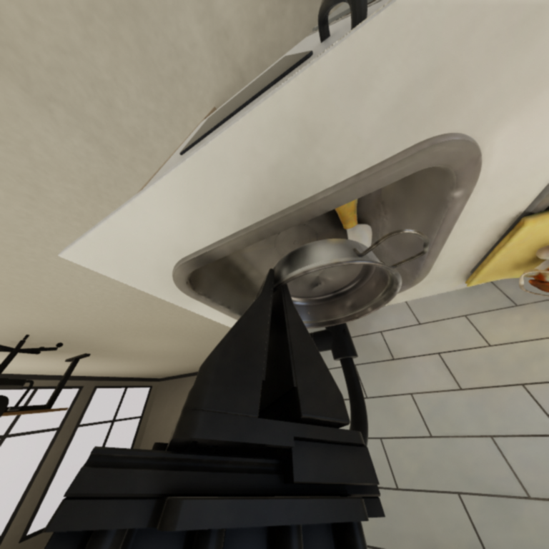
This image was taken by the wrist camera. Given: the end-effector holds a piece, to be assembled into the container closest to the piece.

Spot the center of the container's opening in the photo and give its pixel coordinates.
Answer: [309, 285]

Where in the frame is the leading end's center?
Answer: [317, 274]

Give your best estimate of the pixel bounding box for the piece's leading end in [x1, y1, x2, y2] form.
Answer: [271, 237, 368, 298]

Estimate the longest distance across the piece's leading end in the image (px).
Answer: 100 px

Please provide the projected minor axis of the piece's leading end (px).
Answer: 56 px

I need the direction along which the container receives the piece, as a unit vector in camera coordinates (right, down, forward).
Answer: [-0.08, -0.80, 0.60]

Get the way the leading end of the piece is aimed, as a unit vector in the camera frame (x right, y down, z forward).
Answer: [-0.07, -0.79, 0.61]

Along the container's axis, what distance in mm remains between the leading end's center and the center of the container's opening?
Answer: 10.5 mm

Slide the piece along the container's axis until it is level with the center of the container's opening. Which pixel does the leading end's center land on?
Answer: [315, 265]

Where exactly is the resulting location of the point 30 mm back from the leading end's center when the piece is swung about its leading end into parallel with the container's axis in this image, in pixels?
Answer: [327, 306]

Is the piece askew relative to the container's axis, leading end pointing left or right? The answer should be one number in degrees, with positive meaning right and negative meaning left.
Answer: 0

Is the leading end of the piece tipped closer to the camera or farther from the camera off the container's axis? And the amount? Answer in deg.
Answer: Farther, 1°

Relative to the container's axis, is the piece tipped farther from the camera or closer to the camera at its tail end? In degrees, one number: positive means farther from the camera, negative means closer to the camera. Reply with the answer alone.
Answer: -1

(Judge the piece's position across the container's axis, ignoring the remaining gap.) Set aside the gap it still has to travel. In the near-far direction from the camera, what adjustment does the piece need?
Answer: Move it farther from the camera.

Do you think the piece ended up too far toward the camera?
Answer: Yes
